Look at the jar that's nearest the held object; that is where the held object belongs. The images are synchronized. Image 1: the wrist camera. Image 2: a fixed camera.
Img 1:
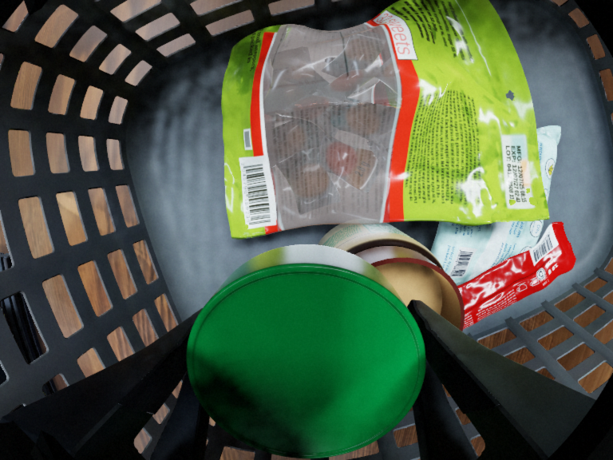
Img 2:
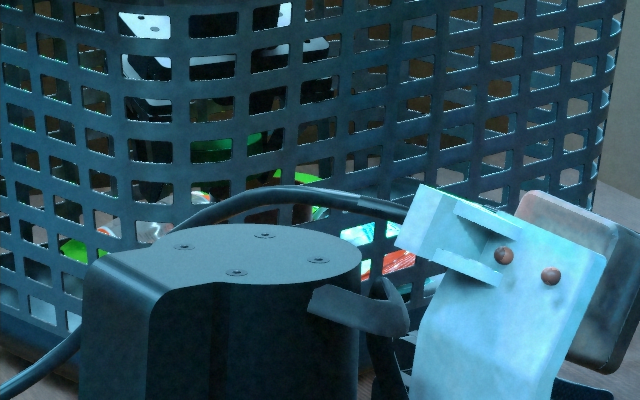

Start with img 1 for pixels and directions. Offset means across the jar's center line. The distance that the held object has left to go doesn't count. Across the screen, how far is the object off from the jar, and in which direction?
30 mm to the left
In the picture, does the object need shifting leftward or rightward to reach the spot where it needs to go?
It needs shifting rightward.
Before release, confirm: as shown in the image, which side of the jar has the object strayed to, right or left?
Left
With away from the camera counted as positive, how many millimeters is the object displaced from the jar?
-13 mm
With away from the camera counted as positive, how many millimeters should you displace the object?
13 mm
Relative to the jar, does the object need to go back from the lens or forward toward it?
Back from the lens, 13 mm.
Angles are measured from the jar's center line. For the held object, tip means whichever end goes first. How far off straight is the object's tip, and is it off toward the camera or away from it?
1.7°, away from the camera
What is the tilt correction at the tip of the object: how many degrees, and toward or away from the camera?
1.7° toward the camera
